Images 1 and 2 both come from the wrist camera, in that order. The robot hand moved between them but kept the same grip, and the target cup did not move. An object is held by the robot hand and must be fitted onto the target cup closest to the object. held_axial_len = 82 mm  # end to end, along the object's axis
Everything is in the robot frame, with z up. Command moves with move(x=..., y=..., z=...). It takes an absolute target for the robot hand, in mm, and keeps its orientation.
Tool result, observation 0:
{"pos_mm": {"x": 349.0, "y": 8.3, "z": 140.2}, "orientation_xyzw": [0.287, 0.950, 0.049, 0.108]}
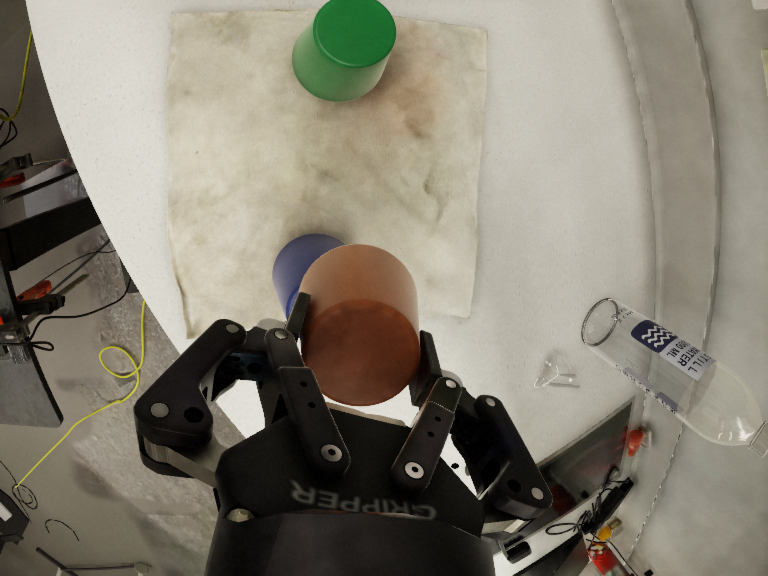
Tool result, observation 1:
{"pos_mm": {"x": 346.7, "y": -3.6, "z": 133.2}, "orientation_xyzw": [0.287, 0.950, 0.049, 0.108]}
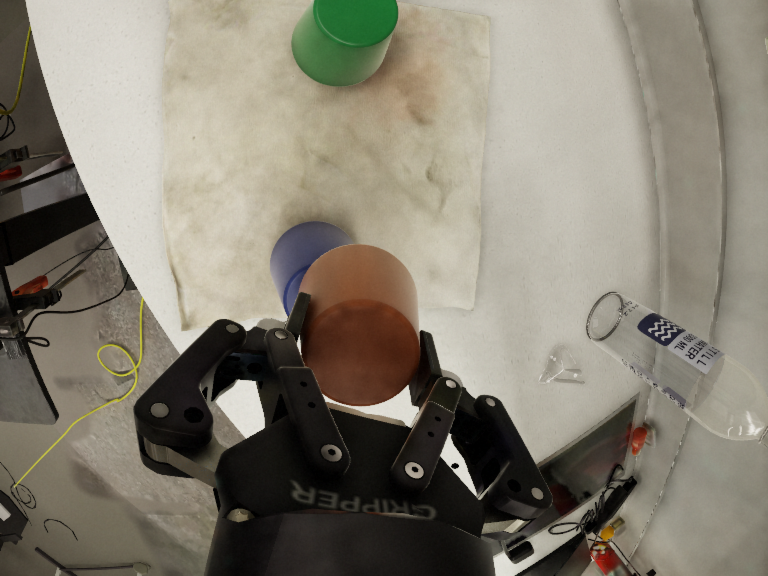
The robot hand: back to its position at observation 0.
move(x=349.0, y=8.3, z=140.2)
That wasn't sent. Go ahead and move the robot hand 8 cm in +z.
move(x=346.7, y=-3.6, z=213.2)
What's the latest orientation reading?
[0.287, 0.950, 0.049, 0.108]
